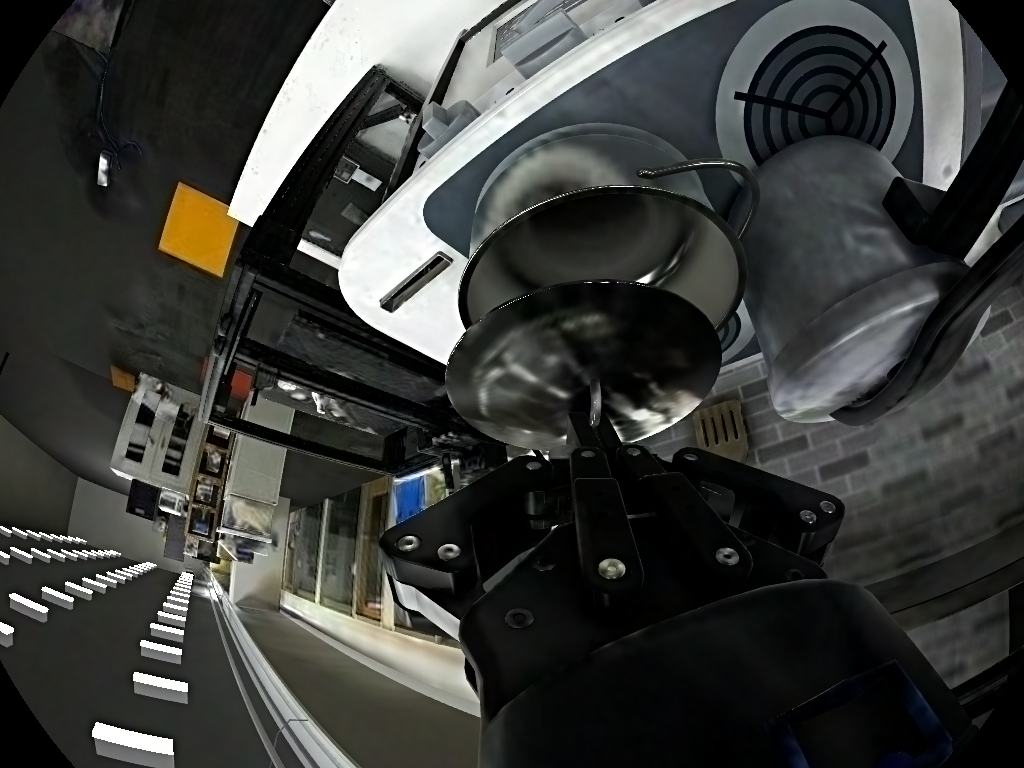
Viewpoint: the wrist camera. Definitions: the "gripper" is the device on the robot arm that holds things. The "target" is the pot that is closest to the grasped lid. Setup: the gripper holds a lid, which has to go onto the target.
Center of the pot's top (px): (607, 310)
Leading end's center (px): (586, 387)
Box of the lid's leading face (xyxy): [445, 279, 721, 449]
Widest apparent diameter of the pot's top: 291 px
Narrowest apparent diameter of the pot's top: 193 px
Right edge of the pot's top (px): (745, 293)
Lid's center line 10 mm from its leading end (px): (588, 407)
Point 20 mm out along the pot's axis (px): (614, 351)
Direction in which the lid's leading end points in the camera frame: [0.00, -0.81, 0.58]
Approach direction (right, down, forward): [-0.01, -0.88, 0.48]
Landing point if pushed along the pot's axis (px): (581, 344)
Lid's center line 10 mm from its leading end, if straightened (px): (588, 408)
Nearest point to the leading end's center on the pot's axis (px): (615, 355)
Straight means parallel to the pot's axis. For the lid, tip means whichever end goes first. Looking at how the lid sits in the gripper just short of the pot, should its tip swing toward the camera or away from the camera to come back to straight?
Its tip should swing 6.9° toward the camera.
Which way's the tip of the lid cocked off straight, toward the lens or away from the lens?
Away
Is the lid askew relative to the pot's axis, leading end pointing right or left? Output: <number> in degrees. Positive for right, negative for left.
-1.3
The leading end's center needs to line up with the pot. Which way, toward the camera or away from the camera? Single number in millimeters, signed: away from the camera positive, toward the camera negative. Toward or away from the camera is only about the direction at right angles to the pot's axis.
-22.4
